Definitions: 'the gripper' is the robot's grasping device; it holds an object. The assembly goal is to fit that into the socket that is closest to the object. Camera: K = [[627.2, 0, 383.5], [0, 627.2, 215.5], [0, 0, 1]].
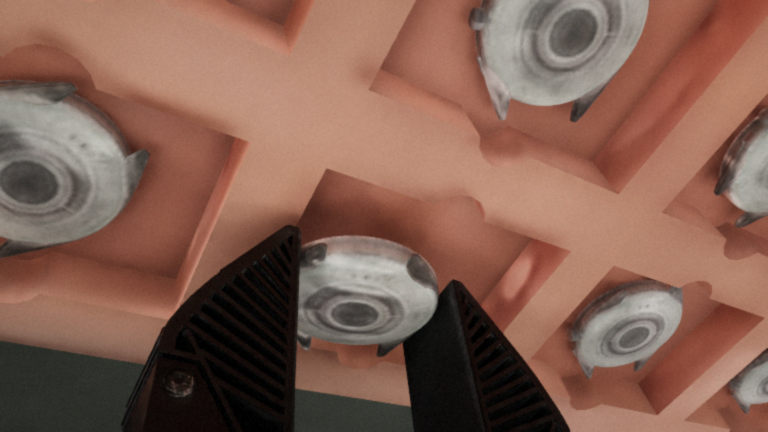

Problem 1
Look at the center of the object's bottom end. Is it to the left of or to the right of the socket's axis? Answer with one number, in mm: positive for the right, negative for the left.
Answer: -12.9
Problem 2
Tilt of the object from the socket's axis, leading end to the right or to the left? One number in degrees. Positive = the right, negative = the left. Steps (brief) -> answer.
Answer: Leading end at [356, 280]
10 mm back along its center line: [354, 313]
If it were straight, that would be at [363, 308]
The difference has a component of 10.1 px to the left
At about 4.03 px/mm, that's 10.1 / 4.03 = 2.5 mm
Its tail end leans asin(2.5 / 10) = 14° that way, so its leading end points to the right
So: 14
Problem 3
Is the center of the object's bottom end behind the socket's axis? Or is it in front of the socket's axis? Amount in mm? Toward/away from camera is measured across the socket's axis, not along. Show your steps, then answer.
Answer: Leading end at [356, 280], socket at [408, 290]
Gap along the axis ≈ 7.7 mm
Pushed straight in, it lands at [351, 260]
Its miss has a component of 45.1 px toward the viewer
Scale that way ≈ 2.5 px/mm
Offset = 45.1 / 2.5 = 18.0 mm
So: in front, 18.0 mm
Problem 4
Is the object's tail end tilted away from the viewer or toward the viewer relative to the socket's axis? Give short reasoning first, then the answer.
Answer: Leading end at [356, 280]
10 mm back along its center line: [354, 313]
If it were straight, that would be at [363, 308]
The difference has a component of 3.9 px away from the viewer
At about 2.69 px/mm, that's 3.9 / 2.69 = 1.4 mm
Its tail end leans asin(1.4 / 10) = 8° that way, so its leading end points toward the viewer
So: away
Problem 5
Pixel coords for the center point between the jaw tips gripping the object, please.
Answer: [355, 284]
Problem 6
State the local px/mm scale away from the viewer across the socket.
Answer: 2.3
